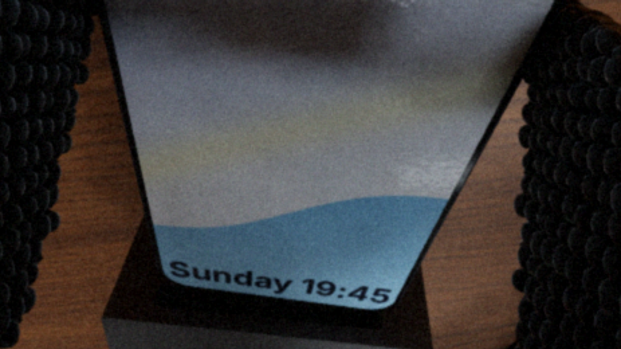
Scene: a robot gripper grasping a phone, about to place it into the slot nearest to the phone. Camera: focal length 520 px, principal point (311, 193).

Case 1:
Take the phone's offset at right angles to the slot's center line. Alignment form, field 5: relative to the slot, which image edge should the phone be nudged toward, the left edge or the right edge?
Left edge

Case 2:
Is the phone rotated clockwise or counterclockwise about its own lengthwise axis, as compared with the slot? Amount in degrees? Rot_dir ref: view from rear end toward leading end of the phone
clockwise, 1°

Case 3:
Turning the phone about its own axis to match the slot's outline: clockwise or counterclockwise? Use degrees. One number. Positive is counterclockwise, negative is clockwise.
1

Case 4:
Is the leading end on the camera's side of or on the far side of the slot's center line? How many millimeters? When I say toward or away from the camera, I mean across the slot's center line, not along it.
far side, 0.2 mm

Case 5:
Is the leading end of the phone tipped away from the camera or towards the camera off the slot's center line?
away

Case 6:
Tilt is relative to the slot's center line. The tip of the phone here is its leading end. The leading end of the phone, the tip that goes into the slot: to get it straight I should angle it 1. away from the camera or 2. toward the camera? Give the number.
2
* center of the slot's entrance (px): (270, 307)
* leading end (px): (279, 289)
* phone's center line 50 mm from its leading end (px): (292, 195)
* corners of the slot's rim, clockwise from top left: (159, 284), (381, 308), (383, 330), (152, 305)
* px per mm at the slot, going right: 3.0
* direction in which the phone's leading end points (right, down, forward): [-0.11, 0.61, 0.78]
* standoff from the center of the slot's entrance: 9.7 mm
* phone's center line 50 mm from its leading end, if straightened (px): (293, 172)
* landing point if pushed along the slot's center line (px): (277, 307)
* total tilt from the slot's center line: 10°
